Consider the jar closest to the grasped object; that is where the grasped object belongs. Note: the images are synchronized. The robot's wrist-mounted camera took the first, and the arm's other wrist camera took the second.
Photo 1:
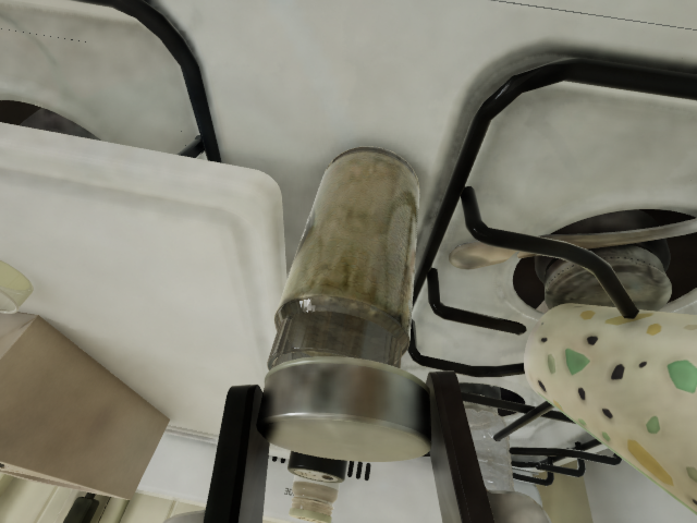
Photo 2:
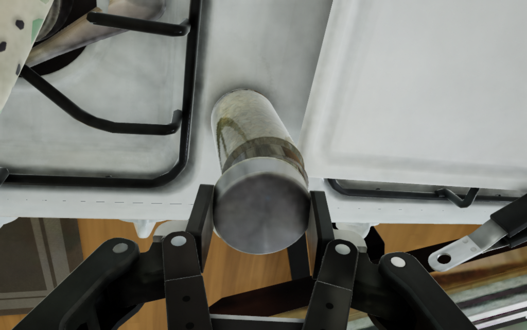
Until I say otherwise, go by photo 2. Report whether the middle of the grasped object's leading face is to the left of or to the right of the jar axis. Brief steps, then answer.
Leading end at [260, 199], jar at [269, 190]
Gap along the axis ≈ 2.9 mm
Pushed straight on, it lands at [259, 195]
Its miss has a component of 12.0 px to the left
Scale that way ≈ 2.1 px/mm
Offset = 12.0 / 2.1 = 5.7 mm
So: Left
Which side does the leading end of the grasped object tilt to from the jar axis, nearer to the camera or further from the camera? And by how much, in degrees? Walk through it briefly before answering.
Leading end at [260, 199]
10 mm back along its center line: [262, 211]
If it were straight, that would be at [264, 211]
The difference has a component of 0.9 px nearer to the camera
At about 1.77 px/mm, that's 0.9 / 1.77 = 0.5 mm
Its back end leans asin(0.5 / 10) = 3° that way, so its leading end points further from the camera
So: Further, 3°
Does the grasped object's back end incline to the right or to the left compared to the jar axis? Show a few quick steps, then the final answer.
Leading end at [260, 199]
10 mm back along its center line: [262, 211]
If it were straight, that would be at [264, 211]
The difference has a component of 1.4 px to the left
At about 2.23 px/mm, that's 1.4 / 2.23 = 0.6 mm
Its back end leans asin(0.6 / 10) = 3° that way, so its leading end points to the right
So: Left
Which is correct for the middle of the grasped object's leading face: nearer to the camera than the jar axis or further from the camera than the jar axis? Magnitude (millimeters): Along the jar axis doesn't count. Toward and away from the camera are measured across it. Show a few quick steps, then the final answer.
Photo 2: leading end at [260, 199], jar at [269, 190]
Photo 1: leading end at [347, 390], jar at [331, 380]
Let g be the gap along the axis, d the offset away from photo 2's camera, and s the offset to the right in photo 2
s ≈ -5.7 mm
In photo 2 it looks 2.1 mm out along the axis: 0.58 g + 0.81 d + 0.02 s = 2.1
In photo 1 it looks 1.6 mm out along the axis: 0.93 g - 0.32 d + 0.17 s = 1.6
Solving: g = 3.0 mm, d = 0.6 mm
So: Further, 0.6 mm
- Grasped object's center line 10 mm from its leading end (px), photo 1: [343, 428]
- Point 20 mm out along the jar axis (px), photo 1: [316, 456]
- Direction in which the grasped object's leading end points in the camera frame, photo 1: [0.09, -0.78, 0.62]
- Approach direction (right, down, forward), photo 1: [0.17, -0.76, 0.63]
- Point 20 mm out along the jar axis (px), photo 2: [279, 215]
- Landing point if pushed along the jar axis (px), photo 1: [349, 379]
